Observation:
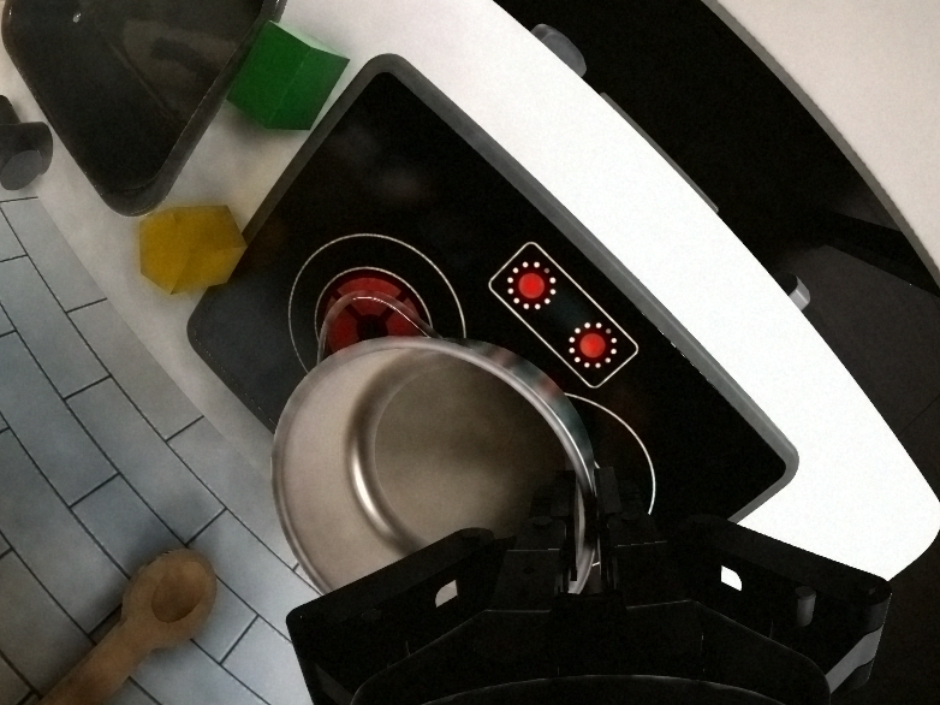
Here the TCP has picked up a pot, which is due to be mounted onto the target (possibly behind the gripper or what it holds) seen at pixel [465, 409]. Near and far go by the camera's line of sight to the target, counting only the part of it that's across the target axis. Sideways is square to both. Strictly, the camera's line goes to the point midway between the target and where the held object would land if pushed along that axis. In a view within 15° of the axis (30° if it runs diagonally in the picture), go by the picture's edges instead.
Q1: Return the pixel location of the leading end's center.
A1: x=465, y=465
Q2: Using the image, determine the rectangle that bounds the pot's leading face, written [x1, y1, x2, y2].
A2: [361, 350, 582, 567]
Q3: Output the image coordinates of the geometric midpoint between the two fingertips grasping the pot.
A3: x=586, y=503
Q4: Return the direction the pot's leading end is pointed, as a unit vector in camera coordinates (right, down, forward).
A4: [0.26, -0.03, 0.97]
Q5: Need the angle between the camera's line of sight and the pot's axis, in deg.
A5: 26.9
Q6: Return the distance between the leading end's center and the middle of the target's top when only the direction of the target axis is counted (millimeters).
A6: 32
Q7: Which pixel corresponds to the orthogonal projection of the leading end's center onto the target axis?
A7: x=447, y=441
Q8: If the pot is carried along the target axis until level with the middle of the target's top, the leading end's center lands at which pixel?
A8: x=481, y=431
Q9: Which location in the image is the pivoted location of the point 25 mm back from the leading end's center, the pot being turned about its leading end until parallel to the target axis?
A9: x=449, y=498
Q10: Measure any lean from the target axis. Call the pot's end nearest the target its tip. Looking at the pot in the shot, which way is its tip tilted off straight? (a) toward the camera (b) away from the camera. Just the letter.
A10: b
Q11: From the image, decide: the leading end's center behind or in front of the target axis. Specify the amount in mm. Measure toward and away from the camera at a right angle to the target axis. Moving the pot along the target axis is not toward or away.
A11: 7 mm behind
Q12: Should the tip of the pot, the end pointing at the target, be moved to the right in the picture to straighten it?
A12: No
